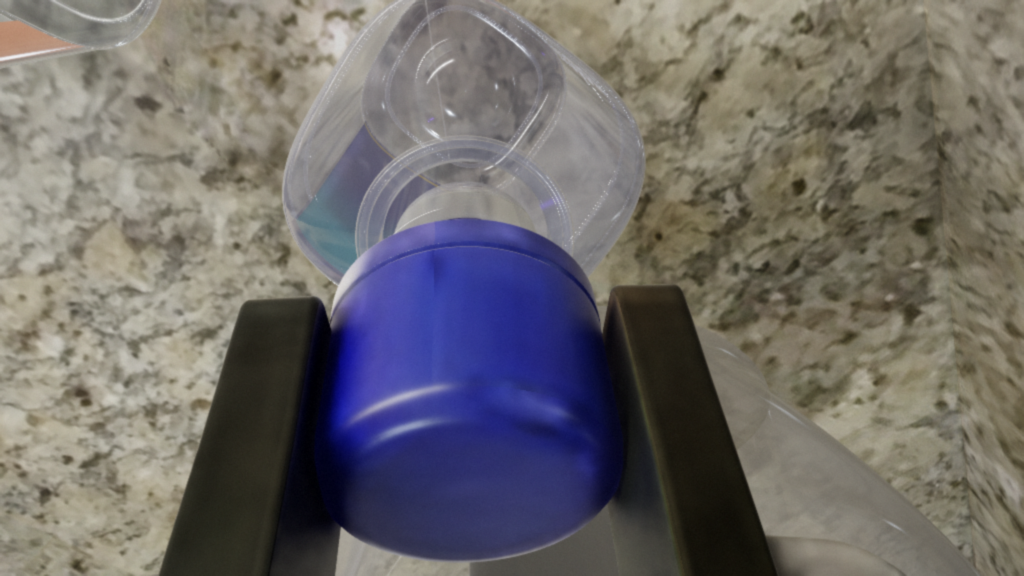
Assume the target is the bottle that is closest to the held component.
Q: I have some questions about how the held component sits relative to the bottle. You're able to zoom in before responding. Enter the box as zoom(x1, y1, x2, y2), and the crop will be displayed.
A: zoom(180, 26, 730, 576)
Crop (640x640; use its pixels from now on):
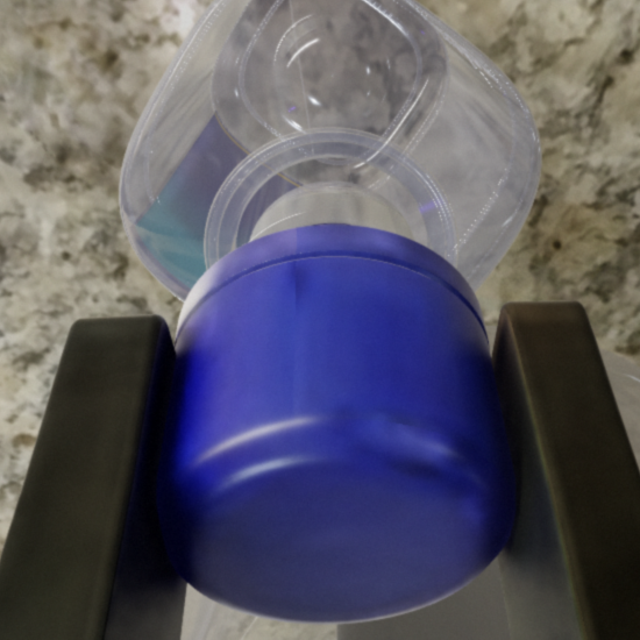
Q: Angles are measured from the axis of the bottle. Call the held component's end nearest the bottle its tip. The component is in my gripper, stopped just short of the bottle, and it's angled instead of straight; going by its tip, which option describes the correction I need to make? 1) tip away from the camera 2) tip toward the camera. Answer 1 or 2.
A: 1
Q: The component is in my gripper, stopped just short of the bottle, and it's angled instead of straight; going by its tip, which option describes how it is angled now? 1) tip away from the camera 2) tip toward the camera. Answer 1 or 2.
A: 2
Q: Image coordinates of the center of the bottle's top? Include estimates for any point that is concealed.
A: (333, 317)
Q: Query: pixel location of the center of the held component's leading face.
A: (333, 344)
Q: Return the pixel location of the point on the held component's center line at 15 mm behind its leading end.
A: (335, 466)
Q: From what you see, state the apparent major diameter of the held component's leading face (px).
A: 305
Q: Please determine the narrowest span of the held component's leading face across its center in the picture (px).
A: 216
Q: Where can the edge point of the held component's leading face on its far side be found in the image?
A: (333, 438)
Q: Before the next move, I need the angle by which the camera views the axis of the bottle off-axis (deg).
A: 26
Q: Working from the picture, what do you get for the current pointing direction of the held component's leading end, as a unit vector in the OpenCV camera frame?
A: [-0.07, -0.68, 0.73]
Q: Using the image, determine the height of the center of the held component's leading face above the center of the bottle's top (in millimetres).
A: 6.1
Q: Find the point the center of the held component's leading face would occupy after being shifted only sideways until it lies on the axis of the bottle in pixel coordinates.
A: (333, 343)
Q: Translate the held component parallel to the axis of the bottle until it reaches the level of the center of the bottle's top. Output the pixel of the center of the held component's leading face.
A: (332, 318)
